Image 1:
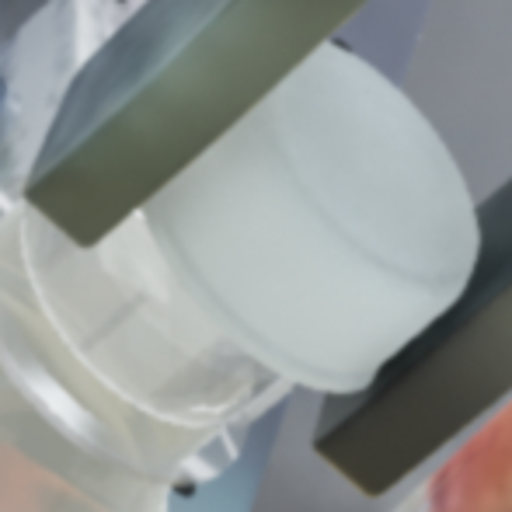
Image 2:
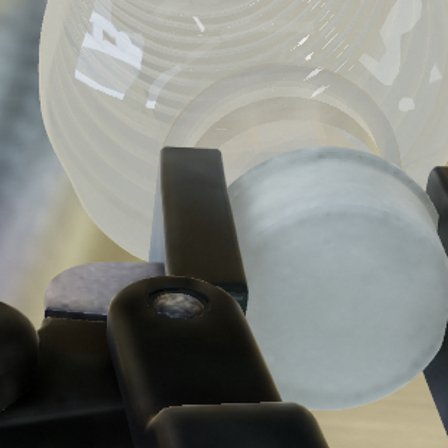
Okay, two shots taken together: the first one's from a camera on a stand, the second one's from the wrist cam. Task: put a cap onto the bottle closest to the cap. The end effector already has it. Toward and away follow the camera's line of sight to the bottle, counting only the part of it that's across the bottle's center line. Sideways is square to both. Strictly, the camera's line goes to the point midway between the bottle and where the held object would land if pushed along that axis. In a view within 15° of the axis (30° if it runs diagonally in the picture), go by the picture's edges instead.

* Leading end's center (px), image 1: x=265, y=245
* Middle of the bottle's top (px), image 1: x=196, y=250
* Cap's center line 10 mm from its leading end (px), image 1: x=347, y=176
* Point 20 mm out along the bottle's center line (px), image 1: x=357, y=111
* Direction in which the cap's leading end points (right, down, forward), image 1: [-0.65, 0.52, 0.55]
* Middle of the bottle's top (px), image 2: x=289, y=219
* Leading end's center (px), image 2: x=318, y=260
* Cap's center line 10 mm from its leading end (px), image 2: x=331, y=303
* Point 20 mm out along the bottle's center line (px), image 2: x=311, y=301
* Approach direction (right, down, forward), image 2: [-0.01, -0.44, 0.90]
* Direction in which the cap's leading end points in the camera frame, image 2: [-0.02, -0.44, 0.90]
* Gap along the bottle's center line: 6.1 mm
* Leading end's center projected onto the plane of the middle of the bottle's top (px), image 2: x=311, y=236
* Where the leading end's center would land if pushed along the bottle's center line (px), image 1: x=217, y=286
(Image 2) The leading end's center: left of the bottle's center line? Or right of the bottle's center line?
Right
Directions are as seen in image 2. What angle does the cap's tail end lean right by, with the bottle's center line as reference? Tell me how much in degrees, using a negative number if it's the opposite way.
+0.4
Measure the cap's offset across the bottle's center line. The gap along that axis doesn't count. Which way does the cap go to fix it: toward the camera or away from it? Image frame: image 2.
Toward the camera, 3.0 mm.
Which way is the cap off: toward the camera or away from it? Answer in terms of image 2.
Away from the camera, 3.0 mm.
